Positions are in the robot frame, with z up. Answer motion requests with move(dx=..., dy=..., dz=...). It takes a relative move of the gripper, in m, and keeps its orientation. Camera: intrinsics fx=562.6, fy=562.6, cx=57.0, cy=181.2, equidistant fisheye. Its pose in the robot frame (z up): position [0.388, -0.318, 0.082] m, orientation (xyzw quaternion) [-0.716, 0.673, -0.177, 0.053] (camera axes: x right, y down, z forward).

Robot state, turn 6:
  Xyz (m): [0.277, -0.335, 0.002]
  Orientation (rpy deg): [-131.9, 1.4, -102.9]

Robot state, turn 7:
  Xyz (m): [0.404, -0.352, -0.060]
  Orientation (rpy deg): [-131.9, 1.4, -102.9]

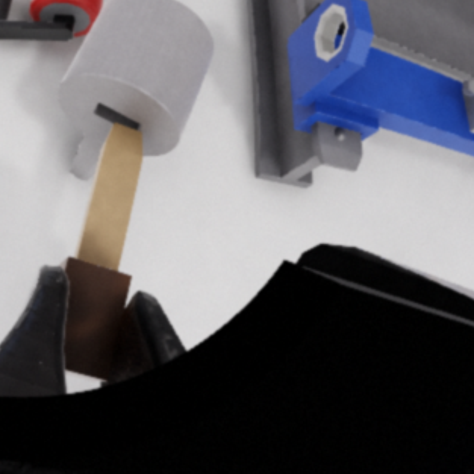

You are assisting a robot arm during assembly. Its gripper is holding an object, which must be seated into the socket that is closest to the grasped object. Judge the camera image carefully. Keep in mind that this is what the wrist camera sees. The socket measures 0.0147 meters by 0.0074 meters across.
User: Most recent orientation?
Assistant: [-131.9, 1.4, -102.9]
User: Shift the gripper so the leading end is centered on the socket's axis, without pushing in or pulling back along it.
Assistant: move(dx=0.002, dy=0.004, dz=0.000)
